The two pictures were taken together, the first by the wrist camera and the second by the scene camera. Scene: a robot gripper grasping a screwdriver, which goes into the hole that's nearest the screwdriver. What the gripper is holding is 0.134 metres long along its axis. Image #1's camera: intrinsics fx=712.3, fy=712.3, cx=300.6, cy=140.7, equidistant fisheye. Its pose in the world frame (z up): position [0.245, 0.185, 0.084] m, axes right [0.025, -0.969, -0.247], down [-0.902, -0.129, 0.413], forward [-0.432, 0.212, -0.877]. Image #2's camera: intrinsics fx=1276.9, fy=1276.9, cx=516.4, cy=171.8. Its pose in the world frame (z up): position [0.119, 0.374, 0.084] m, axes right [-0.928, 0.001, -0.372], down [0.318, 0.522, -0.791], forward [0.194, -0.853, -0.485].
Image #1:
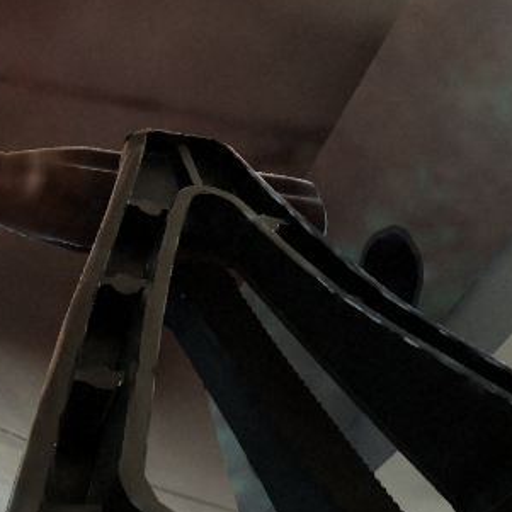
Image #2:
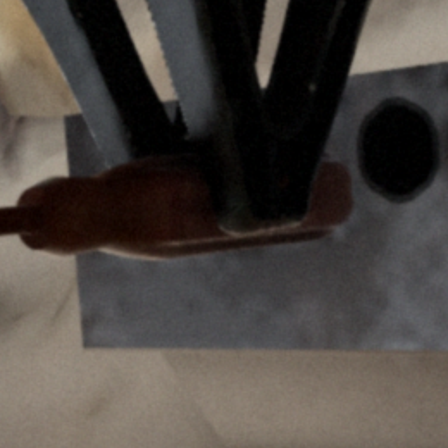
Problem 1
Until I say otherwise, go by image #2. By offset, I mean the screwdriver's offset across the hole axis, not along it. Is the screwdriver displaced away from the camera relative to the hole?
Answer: Yes
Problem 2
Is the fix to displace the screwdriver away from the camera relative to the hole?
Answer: No
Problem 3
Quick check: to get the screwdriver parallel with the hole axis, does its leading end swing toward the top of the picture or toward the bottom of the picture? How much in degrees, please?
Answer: 0.1° up
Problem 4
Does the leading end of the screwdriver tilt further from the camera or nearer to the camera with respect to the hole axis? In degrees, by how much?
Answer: 1.1° further
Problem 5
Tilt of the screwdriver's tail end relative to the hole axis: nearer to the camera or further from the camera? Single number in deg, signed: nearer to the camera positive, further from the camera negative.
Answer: 1.1
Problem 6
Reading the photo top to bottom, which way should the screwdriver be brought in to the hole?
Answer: Toward the top
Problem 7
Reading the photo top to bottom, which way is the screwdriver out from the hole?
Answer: Toward the bottom
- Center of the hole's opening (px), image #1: (387, 279)
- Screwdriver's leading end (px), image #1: (311, 227)
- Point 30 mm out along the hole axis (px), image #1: (215, 264)
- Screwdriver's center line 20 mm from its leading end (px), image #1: (187, 213)
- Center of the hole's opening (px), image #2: (397, 150)
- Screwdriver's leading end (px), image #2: (327, 192)
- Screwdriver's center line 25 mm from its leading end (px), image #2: (213, 202)
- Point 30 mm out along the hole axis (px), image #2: (272, 156)
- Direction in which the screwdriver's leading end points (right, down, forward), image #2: [0.51, -0.04, 0.86]
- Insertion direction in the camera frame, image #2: [0.53, -0.04, 0.85]
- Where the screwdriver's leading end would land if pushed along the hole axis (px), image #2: (382, 187)
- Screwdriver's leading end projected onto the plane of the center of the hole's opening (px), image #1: (384, 236)
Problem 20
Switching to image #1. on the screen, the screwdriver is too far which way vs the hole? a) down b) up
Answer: b
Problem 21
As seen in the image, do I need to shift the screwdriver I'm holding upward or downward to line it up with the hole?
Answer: downward
